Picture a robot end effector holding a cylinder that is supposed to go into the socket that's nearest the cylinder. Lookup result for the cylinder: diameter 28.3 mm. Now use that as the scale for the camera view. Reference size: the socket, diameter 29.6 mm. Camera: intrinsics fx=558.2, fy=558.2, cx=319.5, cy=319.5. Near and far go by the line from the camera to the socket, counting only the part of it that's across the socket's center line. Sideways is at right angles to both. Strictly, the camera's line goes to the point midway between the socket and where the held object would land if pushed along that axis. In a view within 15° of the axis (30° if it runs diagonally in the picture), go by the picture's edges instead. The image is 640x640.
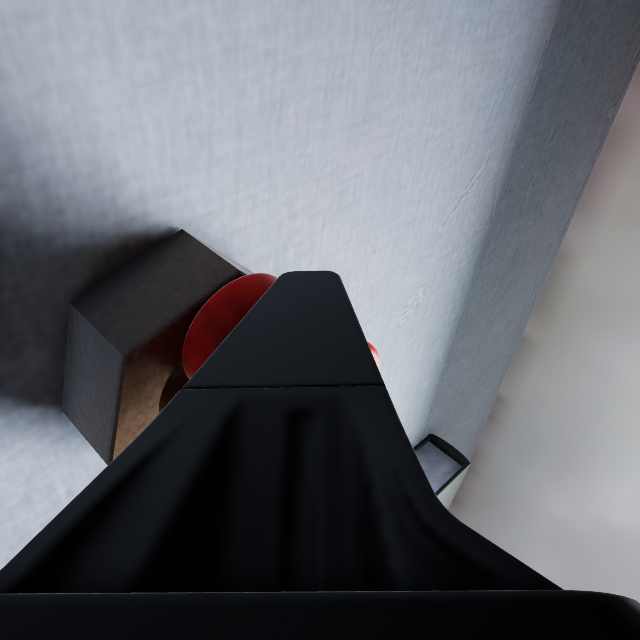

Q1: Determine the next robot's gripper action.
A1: Shift the cylinder 11.5 mm down in the image and 10.8 mm away from the camera. Then guide it straight in.

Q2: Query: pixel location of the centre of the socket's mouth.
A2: (215,380)

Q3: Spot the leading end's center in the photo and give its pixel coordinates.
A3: (235,329)

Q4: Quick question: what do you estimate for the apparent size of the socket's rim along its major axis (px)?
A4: 133 px

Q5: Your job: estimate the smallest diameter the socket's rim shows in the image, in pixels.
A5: 72 px

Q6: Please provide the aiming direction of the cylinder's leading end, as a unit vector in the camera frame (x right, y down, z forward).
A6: [-0.71, -0.51, 0.49]

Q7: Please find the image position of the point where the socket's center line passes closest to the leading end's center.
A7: (221,386)

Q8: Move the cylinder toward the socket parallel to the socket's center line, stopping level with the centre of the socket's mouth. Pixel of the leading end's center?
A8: (228,323)
